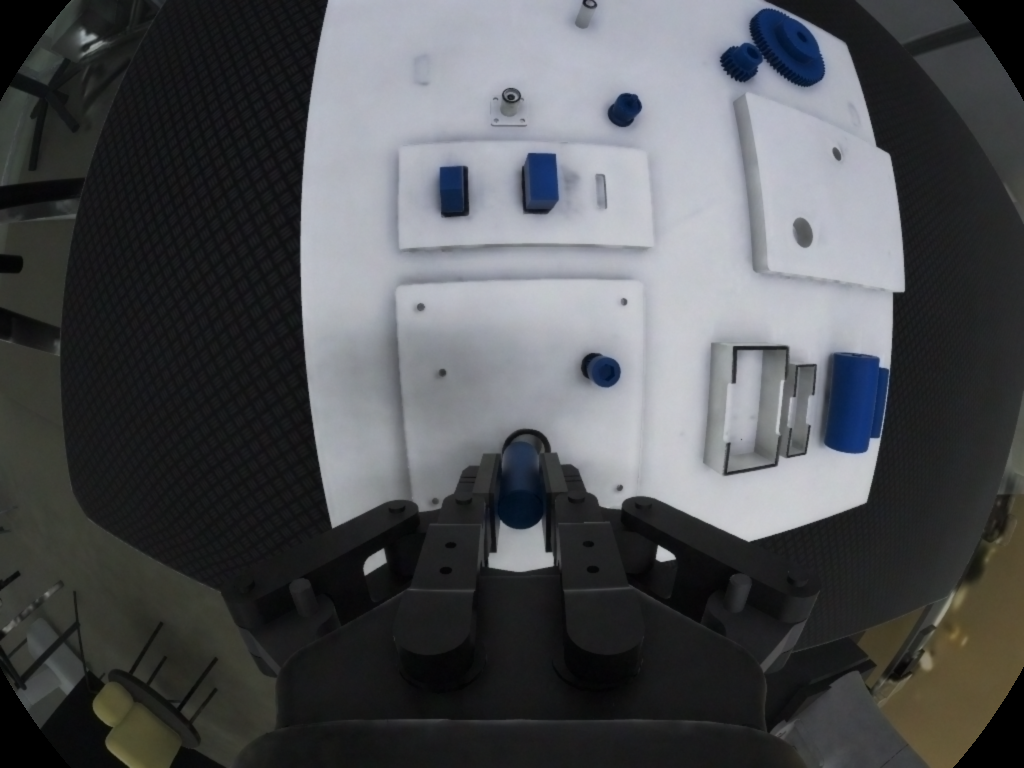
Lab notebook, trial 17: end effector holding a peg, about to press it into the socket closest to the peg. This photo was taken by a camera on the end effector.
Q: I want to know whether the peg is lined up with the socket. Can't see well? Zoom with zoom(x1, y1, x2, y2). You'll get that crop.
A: zoom(470, 420, 580, 530)
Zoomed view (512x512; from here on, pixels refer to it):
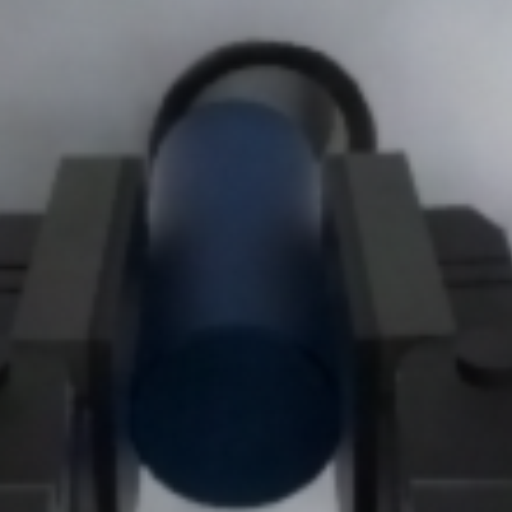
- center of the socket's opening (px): [262, 149]
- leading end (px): [235, 174]
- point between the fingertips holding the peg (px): [234, 296]
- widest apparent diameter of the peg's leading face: 162 px
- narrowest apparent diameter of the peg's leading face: 149 px
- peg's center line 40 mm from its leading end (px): [235, 365]
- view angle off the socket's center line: 21 degrees
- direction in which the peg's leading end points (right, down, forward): [0.02, -0.19, 0.98]
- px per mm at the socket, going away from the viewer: 9.5
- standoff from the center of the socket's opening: 4 mm
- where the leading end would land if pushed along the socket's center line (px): [230, 158]
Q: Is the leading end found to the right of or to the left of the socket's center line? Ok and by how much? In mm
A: left, 3 mm
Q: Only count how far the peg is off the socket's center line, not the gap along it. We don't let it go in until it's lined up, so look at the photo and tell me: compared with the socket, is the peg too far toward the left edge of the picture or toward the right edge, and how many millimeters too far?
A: Toward the left edge, 3 mm
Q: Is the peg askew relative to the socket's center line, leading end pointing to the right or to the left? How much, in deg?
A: right, 6 degrees
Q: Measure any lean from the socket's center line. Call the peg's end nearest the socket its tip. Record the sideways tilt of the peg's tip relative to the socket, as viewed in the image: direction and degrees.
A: Right, 6°
